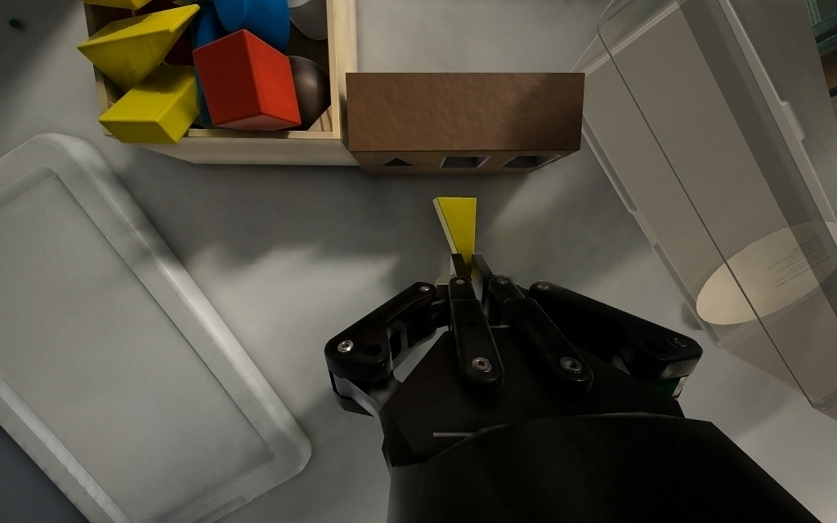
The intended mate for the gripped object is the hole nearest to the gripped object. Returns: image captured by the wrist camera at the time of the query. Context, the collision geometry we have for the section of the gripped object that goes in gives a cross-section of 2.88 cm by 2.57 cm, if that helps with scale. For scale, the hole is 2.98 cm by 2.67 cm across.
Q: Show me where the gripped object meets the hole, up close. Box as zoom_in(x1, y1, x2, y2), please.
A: zoom_in(390, 90, 560, 260)
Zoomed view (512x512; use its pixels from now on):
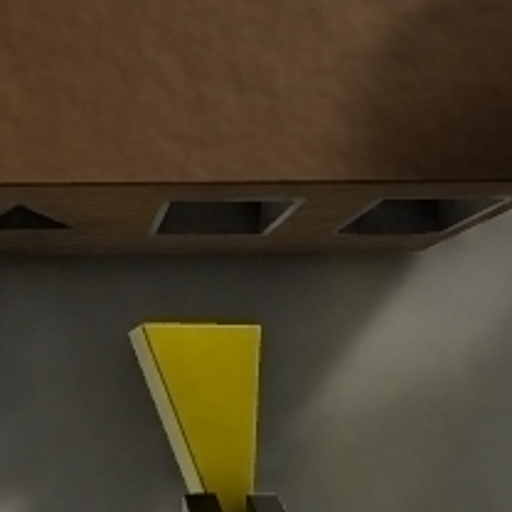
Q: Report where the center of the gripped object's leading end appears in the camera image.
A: [189, 328]
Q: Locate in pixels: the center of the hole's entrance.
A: [219, 219]
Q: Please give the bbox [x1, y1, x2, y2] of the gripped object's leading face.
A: [128, 323, 261, 333]
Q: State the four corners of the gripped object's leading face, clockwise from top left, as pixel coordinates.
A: [128, 331], [141, 323], [261, 324], [230, 333]
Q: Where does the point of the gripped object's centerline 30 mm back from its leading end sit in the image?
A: [185, 459]
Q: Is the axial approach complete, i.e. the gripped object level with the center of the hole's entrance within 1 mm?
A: no
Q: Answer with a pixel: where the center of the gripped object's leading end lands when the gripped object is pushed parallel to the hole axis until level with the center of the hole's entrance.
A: [189, 214]
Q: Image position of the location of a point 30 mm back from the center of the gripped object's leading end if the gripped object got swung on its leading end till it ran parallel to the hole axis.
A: [189, 460]
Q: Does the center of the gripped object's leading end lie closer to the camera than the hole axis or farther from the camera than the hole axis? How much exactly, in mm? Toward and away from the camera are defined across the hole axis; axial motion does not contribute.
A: closer, 5.6 mm
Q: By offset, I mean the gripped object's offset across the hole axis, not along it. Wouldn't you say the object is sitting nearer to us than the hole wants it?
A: Yes
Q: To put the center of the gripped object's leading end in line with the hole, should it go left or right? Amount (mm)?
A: right, 6.8 mm
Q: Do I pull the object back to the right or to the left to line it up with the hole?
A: right
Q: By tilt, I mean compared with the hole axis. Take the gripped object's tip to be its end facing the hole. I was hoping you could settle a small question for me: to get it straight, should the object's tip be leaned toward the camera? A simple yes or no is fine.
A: No
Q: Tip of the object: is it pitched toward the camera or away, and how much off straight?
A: Toward, 2°
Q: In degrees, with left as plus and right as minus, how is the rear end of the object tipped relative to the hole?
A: +2°
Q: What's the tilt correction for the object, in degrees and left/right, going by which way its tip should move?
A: 2° left
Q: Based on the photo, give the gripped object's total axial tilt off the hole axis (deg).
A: 3 degrees
